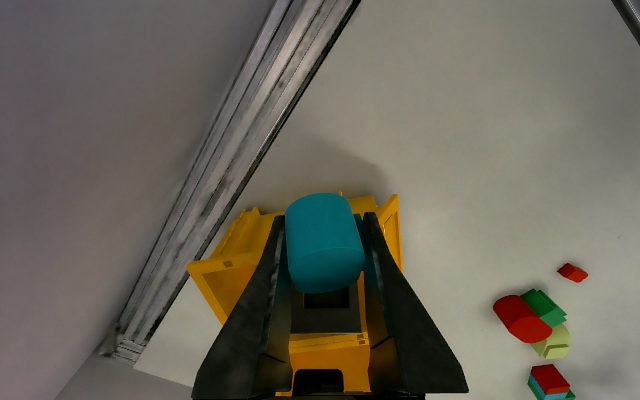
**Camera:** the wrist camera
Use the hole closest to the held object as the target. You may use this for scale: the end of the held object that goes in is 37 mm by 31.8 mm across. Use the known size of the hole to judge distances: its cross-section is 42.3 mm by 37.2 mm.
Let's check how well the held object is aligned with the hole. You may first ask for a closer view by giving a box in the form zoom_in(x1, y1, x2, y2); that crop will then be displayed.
zoom_in(230, 210, 390, 370)
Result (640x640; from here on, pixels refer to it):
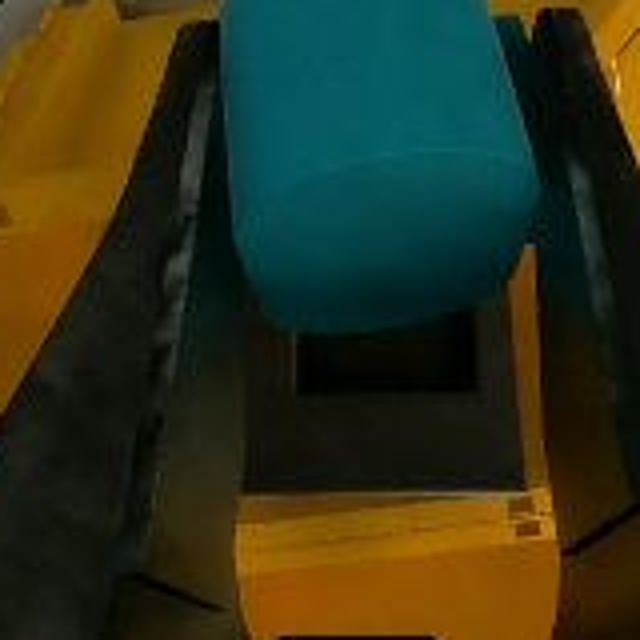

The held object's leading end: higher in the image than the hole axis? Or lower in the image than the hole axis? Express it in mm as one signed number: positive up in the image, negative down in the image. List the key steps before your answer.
Leading end at (375, 235), hole at (383, 304)
Gap along the axis ≈ 66.3 mm
Pushed straight in, it lands at (383, 312)
Its miss has a component of 8.1 px down in the image
Scale that way ≈ 4.5 px/mm
Offset = 8.1 / 4.5 = 1.8 mm
So: -1.8

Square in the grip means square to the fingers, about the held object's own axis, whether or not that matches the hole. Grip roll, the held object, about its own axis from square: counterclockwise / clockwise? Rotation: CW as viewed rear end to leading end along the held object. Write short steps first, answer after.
Across its leading end, its midline runs from (331, 242) to (418, 227)
Square in the fingers, that would run from (331, 235) to (419, 234)
So it's rolled about 9° counterclockwise
So: counterclockwise

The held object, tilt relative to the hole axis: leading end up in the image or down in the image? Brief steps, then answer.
Leading end at (375, 235)
50 mm back along its center line: (368, 92)
If it were straight, that would be at (364, 128)
The difference has a component of 36.2 px up in the image
At about 7.27 px/mm, that's 36.2 / 7.27 = 5.0 mm
Its rear end leans asin(5.0 / 50) = 6° that way, so its leading end points down in the image
So: down

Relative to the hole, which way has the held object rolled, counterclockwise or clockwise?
counterclockwise

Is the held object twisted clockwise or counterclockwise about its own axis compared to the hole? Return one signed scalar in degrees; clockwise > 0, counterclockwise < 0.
-9

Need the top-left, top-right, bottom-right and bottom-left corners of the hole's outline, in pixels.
(294, 226), (468, 223), (480, 390), (290, 393)

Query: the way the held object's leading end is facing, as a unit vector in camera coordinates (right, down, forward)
[0.03, 0.60, 0.80]

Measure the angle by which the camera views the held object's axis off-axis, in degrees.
21°

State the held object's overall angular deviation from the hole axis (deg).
6°
